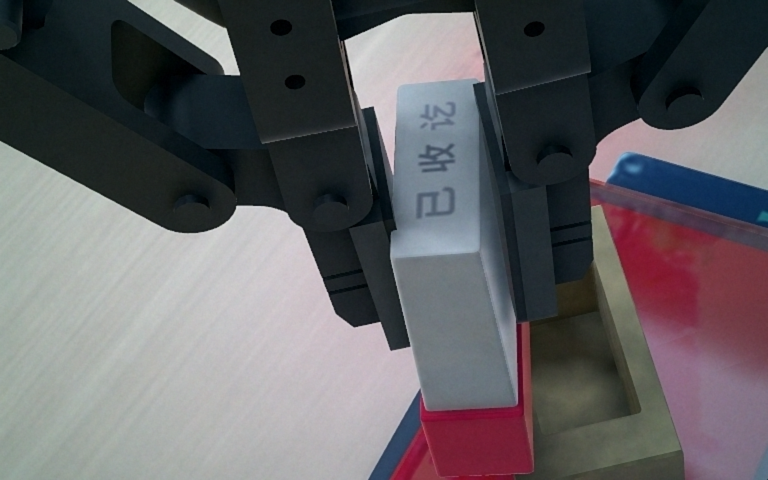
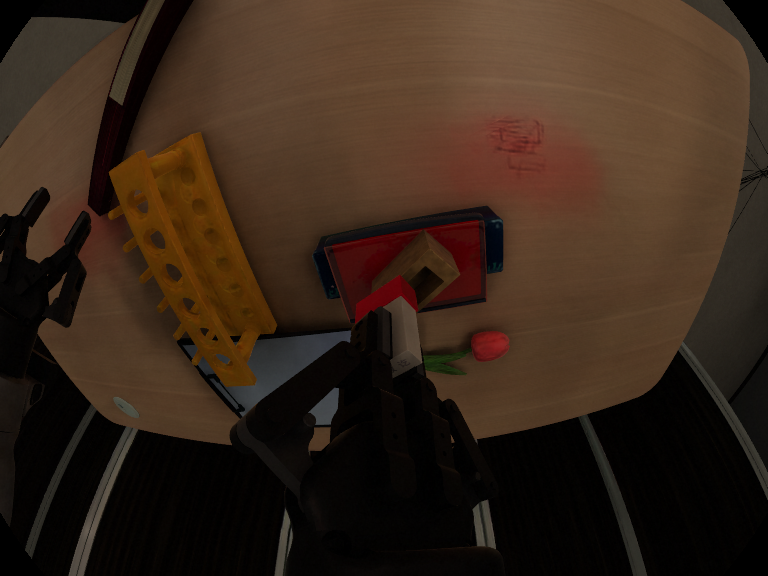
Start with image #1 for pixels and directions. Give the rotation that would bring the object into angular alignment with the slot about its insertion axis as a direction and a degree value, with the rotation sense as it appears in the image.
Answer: anticlockwise 11 deg
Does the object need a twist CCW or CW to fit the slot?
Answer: It needs an 11° twist CCW.
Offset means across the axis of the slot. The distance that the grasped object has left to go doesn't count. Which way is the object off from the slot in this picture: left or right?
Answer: left
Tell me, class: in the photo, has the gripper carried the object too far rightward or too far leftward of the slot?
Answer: It has carried it too far leftward.
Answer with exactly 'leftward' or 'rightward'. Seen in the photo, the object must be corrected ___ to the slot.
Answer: rightward
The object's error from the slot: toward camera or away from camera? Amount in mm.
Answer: Toward camera, 12.8 mm.
